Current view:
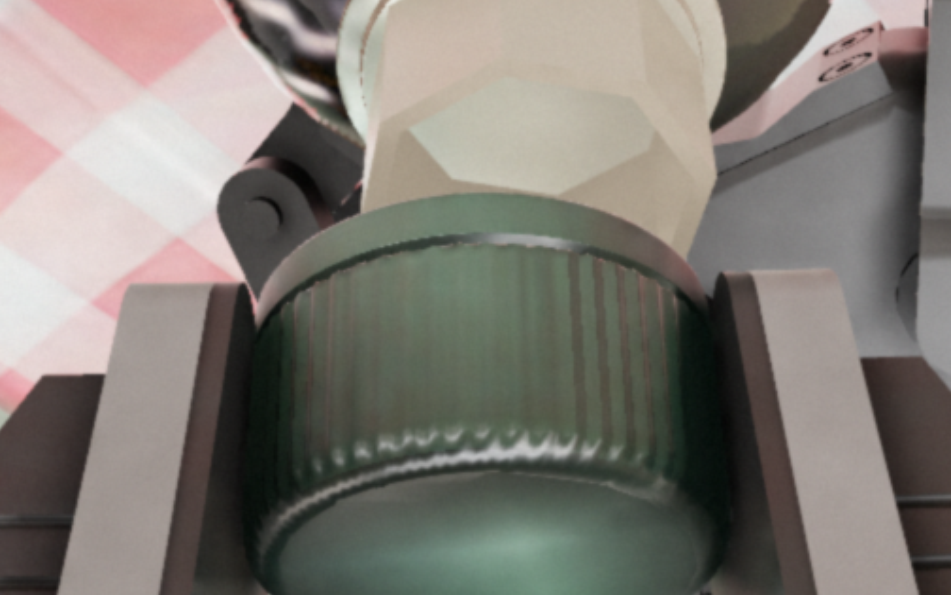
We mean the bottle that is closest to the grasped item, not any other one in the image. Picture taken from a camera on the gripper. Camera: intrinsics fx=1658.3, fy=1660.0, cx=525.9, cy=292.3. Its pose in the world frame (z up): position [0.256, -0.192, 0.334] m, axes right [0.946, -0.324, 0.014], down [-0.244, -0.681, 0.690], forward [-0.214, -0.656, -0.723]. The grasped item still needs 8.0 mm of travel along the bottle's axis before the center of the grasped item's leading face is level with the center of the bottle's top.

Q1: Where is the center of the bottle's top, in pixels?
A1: (535, 203)
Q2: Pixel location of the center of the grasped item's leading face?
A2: (483, 329)
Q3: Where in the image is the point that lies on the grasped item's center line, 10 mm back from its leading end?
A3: (485, 462)
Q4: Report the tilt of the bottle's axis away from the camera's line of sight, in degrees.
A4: 41
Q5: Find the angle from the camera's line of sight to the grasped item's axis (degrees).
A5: 56
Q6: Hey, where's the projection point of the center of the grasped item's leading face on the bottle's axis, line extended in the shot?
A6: (537, 284)
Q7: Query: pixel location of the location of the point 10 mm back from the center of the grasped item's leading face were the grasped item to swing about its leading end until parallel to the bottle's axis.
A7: (482, 444)
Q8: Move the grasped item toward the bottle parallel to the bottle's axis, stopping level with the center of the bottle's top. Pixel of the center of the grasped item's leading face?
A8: (483, 248)
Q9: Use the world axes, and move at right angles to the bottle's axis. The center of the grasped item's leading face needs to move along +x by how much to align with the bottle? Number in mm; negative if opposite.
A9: 4.7
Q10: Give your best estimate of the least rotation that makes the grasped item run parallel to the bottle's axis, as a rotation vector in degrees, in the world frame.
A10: [-11, 3, 0]
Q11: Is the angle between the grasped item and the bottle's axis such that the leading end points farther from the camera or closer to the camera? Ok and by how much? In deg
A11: 11 degrees closer
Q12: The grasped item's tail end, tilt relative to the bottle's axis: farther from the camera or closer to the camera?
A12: Farther
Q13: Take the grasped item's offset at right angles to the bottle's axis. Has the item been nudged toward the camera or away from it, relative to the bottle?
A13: Away from it
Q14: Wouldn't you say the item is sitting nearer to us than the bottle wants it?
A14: No
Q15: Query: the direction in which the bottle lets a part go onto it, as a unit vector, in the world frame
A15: [0.00, 0.00, -1.00]
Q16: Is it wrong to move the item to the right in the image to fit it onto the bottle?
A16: No
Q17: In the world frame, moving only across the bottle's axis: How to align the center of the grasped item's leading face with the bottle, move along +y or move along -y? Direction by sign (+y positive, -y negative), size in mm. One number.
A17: 2.7
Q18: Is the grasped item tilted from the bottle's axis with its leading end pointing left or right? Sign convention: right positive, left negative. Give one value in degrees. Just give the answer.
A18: -1
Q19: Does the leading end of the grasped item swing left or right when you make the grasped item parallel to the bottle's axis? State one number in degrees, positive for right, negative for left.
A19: 1
